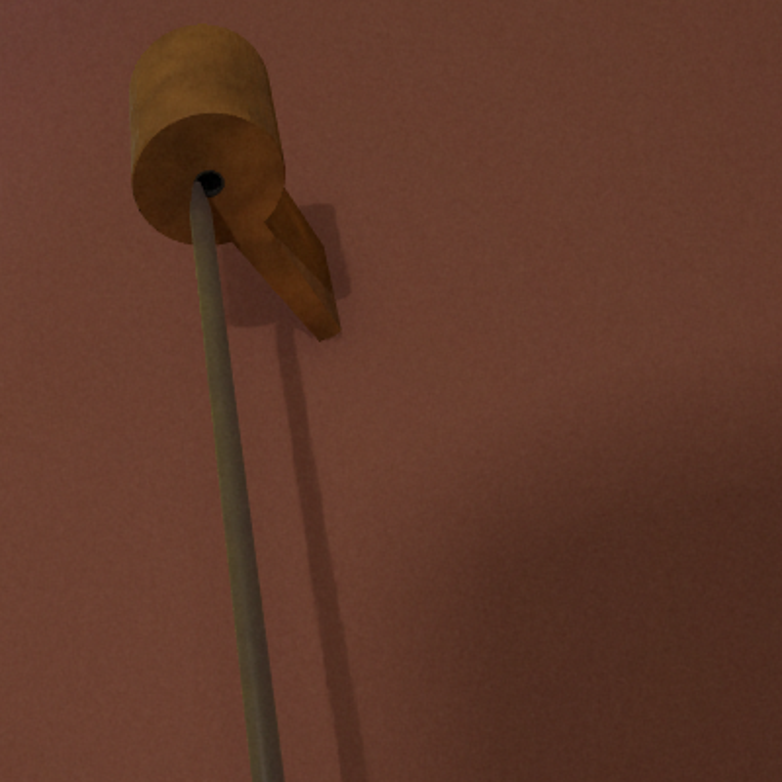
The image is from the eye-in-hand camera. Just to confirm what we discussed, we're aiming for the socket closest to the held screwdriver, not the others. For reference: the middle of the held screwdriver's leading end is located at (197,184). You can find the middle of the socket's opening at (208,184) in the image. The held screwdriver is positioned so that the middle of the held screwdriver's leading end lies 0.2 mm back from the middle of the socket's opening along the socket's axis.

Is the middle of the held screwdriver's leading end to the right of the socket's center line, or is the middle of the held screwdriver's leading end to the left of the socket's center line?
left
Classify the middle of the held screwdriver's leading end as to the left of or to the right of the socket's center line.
left
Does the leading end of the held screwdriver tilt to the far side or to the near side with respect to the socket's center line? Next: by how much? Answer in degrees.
near side, 3.0°
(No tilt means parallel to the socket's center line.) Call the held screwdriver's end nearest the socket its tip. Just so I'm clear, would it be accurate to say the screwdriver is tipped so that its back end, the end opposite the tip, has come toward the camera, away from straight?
No
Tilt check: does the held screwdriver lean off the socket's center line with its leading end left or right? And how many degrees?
left, 0.9°
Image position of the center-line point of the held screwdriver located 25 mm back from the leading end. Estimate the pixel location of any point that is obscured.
(208,278)
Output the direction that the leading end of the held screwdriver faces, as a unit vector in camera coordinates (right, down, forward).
[-0.07, -0.85, 0.53]
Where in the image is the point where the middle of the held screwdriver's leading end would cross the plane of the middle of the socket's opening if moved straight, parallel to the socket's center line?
(197,184)
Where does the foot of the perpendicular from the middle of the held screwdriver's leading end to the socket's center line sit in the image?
(208,184)
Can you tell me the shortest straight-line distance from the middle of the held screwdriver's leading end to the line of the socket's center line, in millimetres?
2.2 mm
